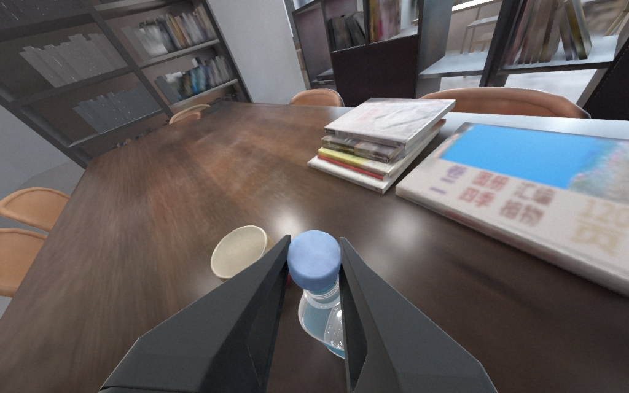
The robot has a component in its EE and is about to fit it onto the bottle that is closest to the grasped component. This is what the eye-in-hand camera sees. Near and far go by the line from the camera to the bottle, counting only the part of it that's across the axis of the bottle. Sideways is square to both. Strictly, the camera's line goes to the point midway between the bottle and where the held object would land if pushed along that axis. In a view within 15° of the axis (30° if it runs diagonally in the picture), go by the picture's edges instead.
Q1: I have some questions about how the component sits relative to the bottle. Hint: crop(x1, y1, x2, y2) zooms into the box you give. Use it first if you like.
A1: crop(270, 230, 370, 330)
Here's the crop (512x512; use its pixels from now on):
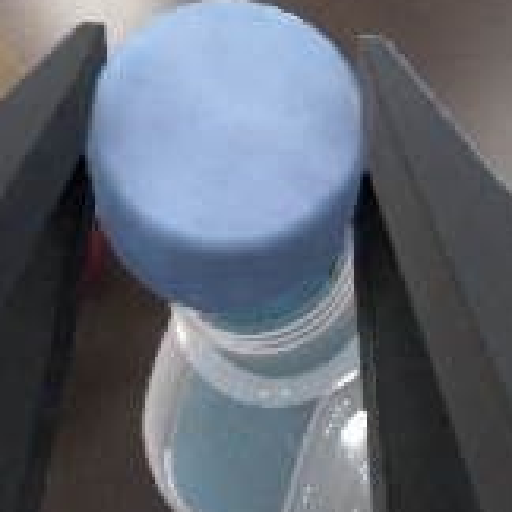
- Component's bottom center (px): (226, 178)
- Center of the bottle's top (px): (252, 223)
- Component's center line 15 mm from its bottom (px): (227, 114)
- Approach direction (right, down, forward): [0.26, 0.72, 0.65]
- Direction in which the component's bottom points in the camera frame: [-0.01, 0.71, 0.70]
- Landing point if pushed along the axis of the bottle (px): (252, 227)
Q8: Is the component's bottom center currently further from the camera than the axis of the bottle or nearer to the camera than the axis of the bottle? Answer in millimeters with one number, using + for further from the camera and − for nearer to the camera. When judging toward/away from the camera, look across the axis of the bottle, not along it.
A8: -0.6
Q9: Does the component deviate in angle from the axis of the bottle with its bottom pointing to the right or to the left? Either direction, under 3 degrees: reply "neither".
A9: Left
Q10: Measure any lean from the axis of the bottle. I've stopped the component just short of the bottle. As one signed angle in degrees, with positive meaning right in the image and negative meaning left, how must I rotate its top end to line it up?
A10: -13°
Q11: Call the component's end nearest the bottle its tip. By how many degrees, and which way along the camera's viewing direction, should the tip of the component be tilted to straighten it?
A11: 9° toward the camera
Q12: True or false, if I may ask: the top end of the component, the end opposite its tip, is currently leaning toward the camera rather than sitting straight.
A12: True
